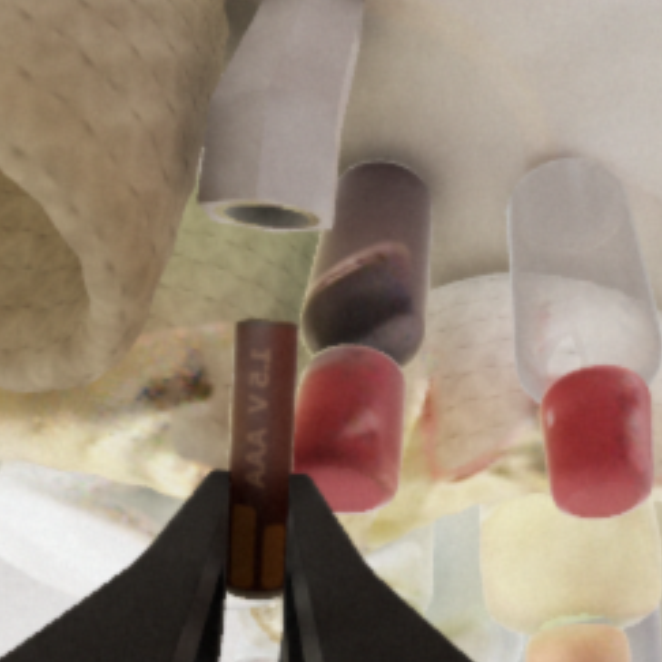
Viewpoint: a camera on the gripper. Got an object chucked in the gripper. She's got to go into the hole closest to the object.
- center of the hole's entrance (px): (267,216)
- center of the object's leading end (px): (266,321)
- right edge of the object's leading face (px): (299,323)
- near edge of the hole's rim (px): (267,206)
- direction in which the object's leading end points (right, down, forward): [0.04, -0.99, 0.13]
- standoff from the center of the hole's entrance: 18.4 mm
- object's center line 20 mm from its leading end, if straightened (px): (253,448)
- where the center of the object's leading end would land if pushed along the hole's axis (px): (278,208)
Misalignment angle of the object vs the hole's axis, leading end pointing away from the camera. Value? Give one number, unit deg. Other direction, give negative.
-1
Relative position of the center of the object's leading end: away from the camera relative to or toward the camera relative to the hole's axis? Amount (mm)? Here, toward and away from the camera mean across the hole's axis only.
6.7 mm toward
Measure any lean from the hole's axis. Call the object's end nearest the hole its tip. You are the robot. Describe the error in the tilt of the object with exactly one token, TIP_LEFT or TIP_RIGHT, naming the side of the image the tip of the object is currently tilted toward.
TIP_LEFT
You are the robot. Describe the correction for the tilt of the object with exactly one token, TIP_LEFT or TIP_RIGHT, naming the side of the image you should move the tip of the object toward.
TIP_RIGHT
